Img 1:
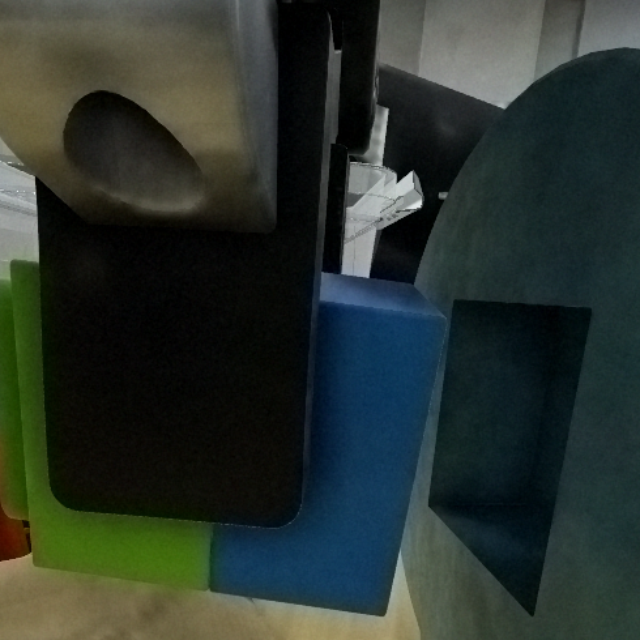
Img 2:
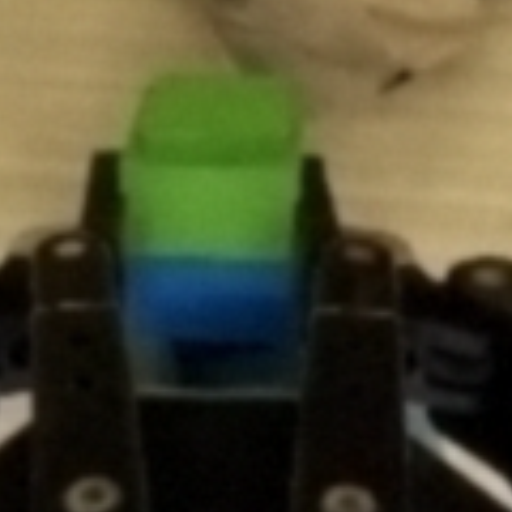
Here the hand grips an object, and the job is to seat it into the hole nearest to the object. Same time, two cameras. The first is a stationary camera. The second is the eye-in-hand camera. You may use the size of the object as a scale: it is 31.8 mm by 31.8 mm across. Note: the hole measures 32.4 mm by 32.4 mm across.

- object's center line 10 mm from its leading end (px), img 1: [320, 418]
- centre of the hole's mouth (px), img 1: [487, 433]
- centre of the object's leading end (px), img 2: [218, 291]
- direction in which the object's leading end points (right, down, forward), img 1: [0.99, 0.14, -0.01]
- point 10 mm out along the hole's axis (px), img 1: [411, 432]
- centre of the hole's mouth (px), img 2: [232, 335]

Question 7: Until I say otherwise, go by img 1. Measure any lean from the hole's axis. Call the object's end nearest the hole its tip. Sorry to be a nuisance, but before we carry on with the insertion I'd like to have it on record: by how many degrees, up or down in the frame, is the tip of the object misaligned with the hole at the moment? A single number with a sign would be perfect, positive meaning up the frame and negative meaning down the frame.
-7°

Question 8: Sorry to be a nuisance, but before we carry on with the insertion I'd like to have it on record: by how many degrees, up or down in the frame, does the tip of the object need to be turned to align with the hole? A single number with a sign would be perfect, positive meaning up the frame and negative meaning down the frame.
+7°
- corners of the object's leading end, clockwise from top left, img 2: [152, 245], [296, 251], [294, 345], [129, 337]

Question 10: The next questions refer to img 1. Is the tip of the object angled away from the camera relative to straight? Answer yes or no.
no

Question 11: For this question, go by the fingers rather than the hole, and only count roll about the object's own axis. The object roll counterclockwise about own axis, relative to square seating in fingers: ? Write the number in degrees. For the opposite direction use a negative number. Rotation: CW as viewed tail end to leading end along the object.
-6
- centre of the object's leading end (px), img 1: [401, 429]
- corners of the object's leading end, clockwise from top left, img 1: [413, 283], [449, 318], [386, 619], [375, 488]
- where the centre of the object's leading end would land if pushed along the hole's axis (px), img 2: [230, 336]

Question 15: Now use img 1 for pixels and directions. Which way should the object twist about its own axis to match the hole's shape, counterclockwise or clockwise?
counterclockwise
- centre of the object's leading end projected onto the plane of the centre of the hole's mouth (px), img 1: [489, 431]
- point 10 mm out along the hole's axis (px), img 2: [222, 296]
